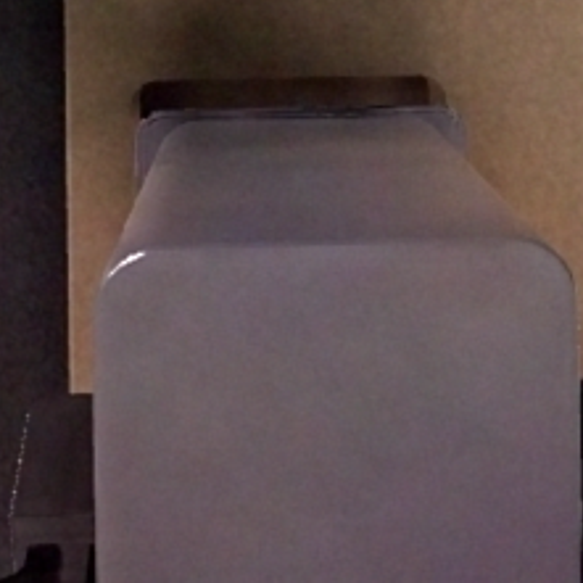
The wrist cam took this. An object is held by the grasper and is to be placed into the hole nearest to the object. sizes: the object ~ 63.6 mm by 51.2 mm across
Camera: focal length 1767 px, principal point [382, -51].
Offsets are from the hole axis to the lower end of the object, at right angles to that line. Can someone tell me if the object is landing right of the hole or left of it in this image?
It's landing right of it.
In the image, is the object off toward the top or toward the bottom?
Bottom
